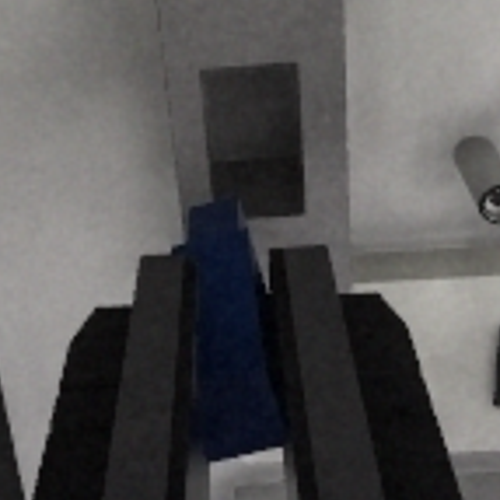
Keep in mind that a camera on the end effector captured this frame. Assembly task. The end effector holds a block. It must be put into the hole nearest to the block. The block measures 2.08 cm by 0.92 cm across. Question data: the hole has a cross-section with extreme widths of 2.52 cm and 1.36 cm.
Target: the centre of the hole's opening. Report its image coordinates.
(254, 144)
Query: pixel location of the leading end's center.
(232, 261)
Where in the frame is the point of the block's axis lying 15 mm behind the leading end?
(234, 342)
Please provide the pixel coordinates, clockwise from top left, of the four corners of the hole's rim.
(198, 69), (298, 61), (306, 215), (213, 221)
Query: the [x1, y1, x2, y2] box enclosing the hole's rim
[198, 61, 306, 221]
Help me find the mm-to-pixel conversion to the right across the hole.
7.1
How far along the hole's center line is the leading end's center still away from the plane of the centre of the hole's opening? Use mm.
12.4 mm
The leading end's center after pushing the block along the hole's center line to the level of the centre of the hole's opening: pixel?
(230, 202)
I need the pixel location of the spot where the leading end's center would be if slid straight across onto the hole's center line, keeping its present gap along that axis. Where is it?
(259, 199)
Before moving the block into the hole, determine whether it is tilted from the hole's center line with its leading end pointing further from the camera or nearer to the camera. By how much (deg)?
further, 6°
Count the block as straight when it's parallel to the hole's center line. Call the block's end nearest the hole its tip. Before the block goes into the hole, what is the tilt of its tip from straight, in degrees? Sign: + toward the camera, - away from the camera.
-6°
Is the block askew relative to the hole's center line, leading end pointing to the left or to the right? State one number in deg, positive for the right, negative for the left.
0
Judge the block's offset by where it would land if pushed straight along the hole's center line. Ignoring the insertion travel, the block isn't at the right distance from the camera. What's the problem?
It's too far from the camera.
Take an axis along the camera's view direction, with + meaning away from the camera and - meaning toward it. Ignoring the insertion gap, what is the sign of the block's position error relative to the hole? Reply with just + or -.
+
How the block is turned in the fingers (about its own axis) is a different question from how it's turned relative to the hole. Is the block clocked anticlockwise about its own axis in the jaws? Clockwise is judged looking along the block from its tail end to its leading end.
yes
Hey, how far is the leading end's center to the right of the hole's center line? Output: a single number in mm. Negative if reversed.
-4.0
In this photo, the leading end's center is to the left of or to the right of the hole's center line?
left
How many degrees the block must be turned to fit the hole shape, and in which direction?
11° clockwise
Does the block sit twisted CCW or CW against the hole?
It sits twisted 11° CCW.
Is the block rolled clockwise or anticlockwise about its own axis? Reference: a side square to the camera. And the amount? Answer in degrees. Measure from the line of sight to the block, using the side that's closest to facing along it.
anticlockwise, 15°
